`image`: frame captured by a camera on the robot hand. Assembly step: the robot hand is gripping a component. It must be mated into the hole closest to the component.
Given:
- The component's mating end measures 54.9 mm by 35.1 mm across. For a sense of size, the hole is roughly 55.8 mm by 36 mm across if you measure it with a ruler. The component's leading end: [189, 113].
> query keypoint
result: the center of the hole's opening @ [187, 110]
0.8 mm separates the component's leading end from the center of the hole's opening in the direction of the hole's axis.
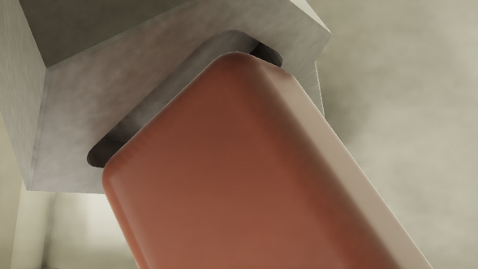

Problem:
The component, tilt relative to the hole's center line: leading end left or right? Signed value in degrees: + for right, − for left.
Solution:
-1
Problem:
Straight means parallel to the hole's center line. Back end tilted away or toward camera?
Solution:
away
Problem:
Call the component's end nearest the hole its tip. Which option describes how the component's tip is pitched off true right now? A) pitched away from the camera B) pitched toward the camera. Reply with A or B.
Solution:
B
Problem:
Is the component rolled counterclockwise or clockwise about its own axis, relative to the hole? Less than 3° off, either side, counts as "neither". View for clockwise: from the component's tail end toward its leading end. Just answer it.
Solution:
neither
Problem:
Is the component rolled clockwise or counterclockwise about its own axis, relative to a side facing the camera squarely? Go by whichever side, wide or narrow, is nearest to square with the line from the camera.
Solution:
Counterclockwise
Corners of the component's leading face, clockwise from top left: [97, 163], [223, 43], [276, 66], [163, 166]
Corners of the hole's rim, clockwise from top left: [73, 165], [224, 21], [292, 60], [161, 174]
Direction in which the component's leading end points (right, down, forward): [-0.49, -0.76, 0.43]
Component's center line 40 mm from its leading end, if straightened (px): [260, 243]
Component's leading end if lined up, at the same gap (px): [189, 112]
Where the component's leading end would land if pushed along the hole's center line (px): [188, 111]
